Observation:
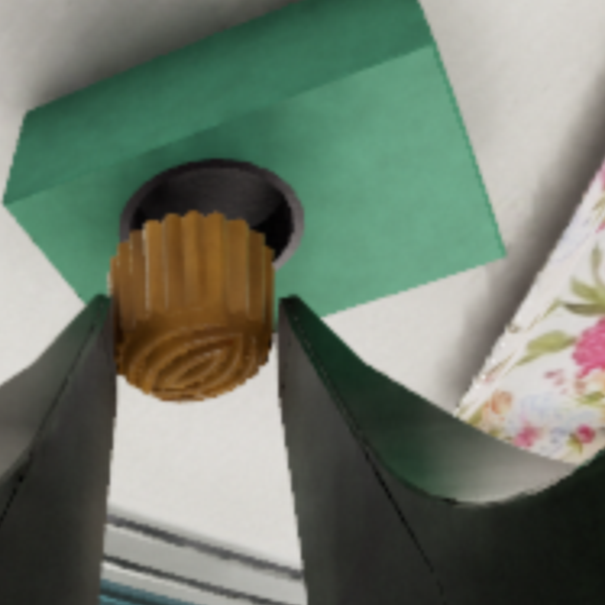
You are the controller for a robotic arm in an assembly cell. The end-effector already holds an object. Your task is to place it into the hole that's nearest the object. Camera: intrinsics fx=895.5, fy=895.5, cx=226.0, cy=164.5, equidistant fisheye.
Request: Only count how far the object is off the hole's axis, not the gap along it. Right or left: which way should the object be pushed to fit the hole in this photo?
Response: It should be pushed to the right.
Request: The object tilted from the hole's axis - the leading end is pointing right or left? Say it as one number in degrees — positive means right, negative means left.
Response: -1
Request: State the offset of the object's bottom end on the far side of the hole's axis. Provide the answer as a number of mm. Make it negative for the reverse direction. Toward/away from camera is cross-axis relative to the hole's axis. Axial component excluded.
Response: -0.1
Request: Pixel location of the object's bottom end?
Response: (190, 270)
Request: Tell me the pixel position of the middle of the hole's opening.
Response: (211, 231)
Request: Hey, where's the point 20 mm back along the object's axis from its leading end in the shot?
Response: (192, 360)
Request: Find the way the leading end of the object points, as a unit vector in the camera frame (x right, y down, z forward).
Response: [-0.04, -0.64, 0.77]
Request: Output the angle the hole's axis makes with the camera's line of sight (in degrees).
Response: 44°
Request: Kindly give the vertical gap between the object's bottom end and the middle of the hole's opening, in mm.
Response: 10.1 mm
